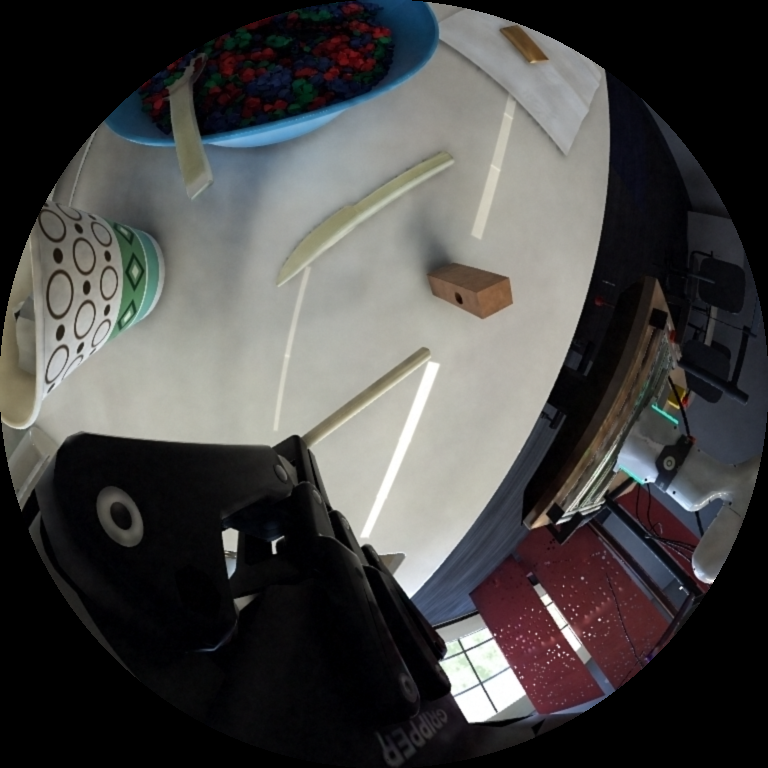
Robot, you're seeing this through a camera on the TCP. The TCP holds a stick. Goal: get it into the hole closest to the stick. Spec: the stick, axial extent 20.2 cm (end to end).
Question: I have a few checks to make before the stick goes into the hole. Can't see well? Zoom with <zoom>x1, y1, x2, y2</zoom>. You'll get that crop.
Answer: <zoom>350, 230, 510, 390</zoom>
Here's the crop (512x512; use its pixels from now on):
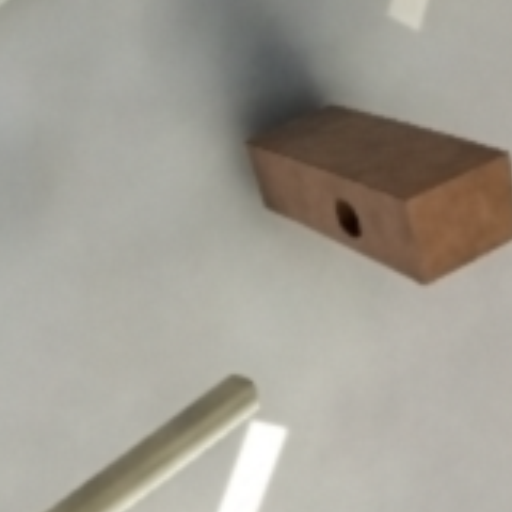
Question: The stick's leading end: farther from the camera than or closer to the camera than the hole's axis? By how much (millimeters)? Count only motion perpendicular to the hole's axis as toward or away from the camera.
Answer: 2.9 mm closer
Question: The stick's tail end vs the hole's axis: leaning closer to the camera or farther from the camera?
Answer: closer
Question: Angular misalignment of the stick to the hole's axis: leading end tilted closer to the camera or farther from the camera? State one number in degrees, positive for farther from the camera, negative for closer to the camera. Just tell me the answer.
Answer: 16
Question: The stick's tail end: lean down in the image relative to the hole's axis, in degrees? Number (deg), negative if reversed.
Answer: 6
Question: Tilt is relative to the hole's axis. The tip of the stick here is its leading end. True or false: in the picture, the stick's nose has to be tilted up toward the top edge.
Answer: False
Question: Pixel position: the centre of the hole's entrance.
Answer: (347, 218)
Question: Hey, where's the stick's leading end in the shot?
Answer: (247, 389)
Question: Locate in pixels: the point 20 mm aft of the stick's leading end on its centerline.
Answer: (158, 456)
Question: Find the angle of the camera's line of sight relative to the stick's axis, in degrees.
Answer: 60
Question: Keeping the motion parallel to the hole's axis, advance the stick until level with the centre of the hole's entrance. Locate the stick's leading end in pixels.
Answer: (401, 305)
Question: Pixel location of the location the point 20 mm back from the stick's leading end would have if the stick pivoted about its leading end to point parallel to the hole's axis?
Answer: (141, 446)
